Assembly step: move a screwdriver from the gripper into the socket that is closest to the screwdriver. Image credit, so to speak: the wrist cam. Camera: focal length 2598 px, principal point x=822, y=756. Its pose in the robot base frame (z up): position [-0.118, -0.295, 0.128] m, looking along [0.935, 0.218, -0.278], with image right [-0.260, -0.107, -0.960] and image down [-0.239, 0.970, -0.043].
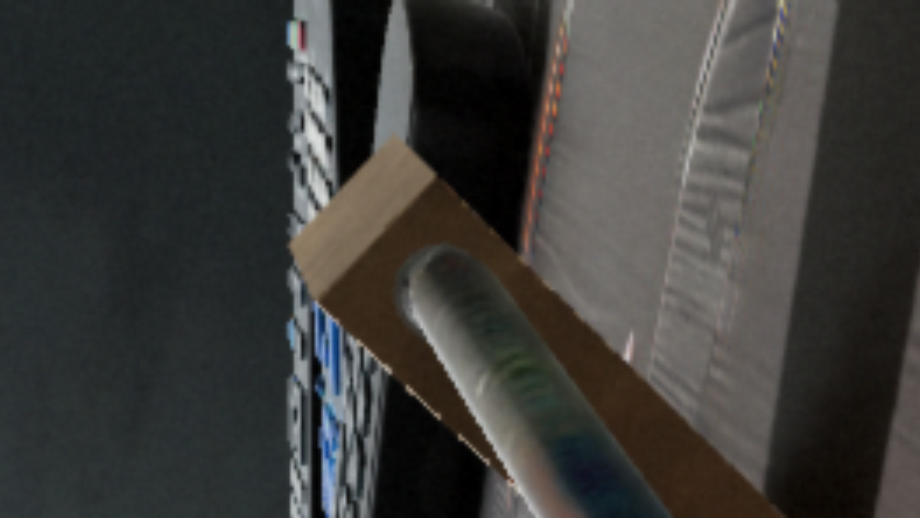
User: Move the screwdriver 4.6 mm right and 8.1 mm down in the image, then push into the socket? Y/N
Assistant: No. Swing the screwdriver's back end 3° left and 7° up in the image, pivoting on its leading end. Then make that move, and slide it straight in.
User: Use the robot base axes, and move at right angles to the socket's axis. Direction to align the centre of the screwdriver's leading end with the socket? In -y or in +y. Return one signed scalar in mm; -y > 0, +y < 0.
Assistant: -7.4
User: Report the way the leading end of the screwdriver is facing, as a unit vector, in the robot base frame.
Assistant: [0.98, -0.19, 0.07]
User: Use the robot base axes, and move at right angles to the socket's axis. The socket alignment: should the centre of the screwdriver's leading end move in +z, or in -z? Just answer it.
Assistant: -z
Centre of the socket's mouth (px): x=442, y=293
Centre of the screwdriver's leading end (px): x=428, y=257
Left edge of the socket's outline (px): x=400, y=295
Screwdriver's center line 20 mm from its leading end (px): x=486, y=344
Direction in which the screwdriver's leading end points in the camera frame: [-0.30, -0.42, 0.86]
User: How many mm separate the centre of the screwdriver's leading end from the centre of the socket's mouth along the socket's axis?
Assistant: Hard to tell when looking along the axis: roughly 32 to 54 mm. A look from the side would help.
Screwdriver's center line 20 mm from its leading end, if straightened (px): x=466, y=306
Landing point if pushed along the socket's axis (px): x=378, y=192
